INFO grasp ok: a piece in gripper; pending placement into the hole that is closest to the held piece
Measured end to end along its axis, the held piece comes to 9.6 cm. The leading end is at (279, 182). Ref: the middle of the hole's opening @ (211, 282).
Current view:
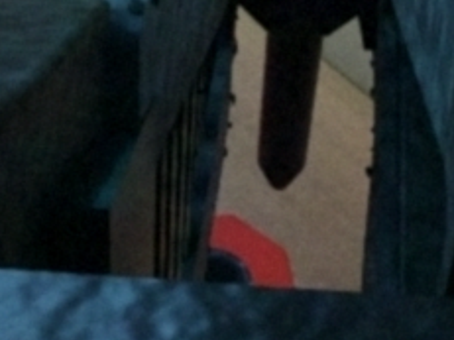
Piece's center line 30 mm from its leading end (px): (294, 39)
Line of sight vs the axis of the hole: 36.3°
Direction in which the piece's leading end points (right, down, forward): [-0.13, 0.66, 0.74]
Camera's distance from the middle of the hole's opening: 15.5 cm
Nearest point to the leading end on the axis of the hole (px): (233, 199)
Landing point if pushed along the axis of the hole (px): (254, 264)
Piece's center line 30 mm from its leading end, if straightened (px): (333, 3)

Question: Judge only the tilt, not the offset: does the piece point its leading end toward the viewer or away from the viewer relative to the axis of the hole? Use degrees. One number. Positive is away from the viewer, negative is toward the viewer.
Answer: 12.5

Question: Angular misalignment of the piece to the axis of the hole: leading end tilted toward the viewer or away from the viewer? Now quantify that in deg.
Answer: Away, 12.5°

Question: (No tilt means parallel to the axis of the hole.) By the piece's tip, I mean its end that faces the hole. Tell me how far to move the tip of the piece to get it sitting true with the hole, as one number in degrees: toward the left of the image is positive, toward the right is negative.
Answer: 5.7°

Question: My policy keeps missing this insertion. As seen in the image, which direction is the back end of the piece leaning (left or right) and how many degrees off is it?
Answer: Left, 5.7 degrees

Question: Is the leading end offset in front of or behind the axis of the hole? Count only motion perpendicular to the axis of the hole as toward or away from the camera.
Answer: Behind

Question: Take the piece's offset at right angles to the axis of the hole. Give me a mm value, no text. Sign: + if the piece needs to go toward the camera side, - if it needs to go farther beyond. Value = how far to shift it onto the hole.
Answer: 4
